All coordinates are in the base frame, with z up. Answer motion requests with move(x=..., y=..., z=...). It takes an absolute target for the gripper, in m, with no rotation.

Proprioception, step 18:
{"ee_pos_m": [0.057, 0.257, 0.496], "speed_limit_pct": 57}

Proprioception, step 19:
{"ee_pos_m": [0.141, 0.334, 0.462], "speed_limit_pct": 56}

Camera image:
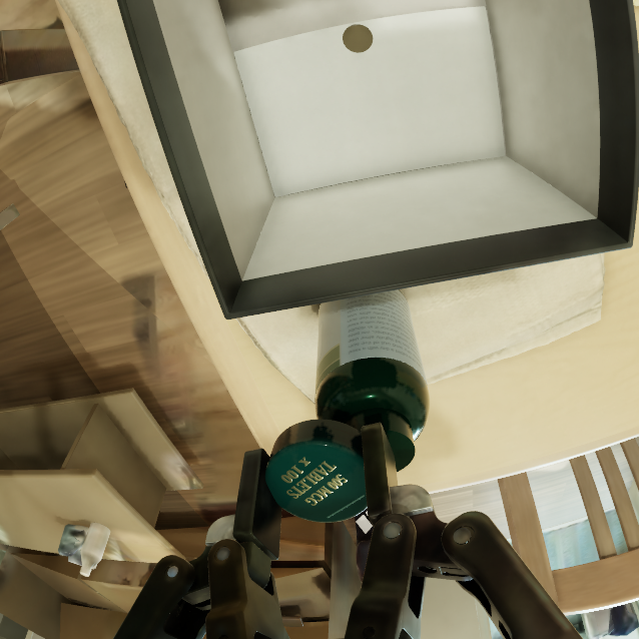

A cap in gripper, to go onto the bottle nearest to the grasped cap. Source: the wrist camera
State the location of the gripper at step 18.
[0.057, 0.257, 0.496]

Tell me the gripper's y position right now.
0.334 m

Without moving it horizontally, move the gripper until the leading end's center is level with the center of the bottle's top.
move(x=0.141, y=0.334, z=0.455)
